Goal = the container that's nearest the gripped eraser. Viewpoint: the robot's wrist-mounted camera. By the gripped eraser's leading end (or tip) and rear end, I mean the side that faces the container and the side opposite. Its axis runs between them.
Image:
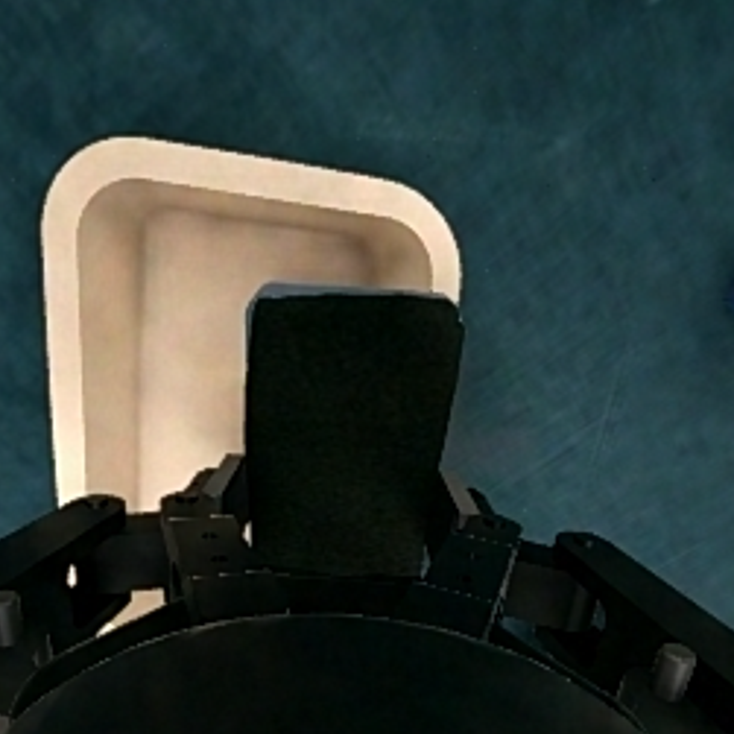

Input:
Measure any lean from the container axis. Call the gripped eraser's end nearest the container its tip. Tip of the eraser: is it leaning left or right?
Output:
Right.
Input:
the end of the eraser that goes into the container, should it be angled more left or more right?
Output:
left
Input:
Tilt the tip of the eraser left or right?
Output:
Left
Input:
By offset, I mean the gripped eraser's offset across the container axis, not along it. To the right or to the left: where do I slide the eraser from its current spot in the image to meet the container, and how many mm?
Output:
To the left, 32.6 mm
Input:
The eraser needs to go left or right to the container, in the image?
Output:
Left
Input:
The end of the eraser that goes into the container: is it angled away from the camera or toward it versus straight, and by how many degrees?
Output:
Toward the camera, 5.1°
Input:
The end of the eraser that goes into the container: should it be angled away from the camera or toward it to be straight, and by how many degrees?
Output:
Away from the camera, 5.1°
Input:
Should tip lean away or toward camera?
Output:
away
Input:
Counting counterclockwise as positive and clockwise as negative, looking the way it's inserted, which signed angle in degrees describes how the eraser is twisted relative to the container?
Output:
6.1°
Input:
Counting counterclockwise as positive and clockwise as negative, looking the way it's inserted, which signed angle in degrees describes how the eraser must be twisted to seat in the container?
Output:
-6.1°
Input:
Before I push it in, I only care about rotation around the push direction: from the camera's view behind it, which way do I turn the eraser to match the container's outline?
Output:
Clockwise
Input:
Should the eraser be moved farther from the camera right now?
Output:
Yes
